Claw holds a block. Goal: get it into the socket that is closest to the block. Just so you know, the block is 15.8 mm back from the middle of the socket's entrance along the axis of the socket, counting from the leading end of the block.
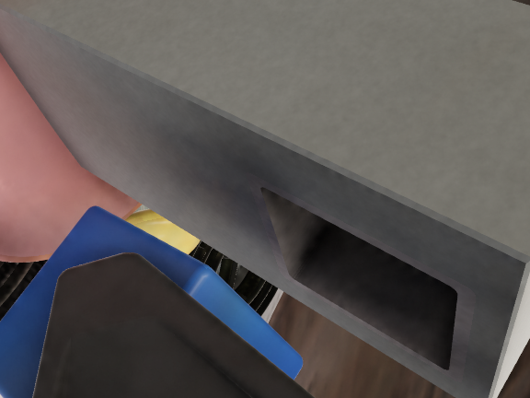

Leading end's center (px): (198, 279)
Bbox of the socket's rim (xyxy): [259, 184, 458, 372]
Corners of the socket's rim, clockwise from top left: (259, 184), (458, 290), (448, 372), (289, 276)
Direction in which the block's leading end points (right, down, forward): [0.58, -0.77, 0.27]
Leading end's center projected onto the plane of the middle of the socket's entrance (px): (257, 203)
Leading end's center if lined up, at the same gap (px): (302, 364)
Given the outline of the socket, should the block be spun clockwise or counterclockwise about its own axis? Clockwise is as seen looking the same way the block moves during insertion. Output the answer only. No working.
Clockwise
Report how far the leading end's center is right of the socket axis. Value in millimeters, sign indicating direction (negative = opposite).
-20
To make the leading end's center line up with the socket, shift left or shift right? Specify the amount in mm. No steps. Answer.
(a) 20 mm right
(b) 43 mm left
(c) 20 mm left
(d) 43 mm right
a
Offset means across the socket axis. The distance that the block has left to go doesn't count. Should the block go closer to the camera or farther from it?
Farther
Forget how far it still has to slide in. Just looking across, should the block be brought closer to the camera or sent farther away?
farther away
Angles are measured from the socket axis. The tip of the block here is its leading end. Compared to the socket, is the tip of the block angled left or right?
Left.
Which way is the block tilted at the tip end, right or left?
Left
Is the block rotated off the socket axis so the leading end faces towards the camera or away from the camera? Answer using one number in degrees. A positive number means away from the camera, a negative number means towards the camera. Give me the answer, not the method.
-5
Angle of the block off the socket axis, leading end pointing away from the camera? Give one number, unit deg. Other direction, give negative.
-5
